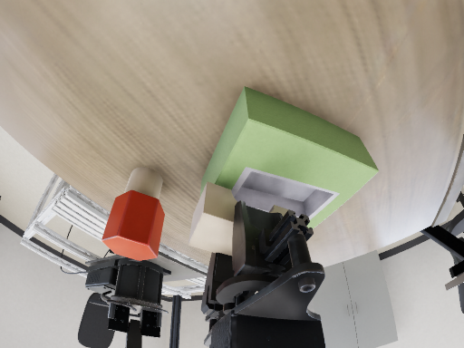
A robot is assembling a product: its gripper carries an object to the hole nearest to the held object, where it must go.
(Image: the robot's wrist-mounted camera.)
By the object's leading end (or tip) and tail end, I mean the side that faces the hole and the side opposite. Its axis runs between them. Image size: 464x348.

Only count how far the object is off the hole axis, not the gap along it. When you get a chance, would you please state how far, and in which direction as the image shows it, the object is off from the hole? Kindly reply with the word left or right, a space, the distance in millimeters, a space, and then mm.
left 29.1 mm

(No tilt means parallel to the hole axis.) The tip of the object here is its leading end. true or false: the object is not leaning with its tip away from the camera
false

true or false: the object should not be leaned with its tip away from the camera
true
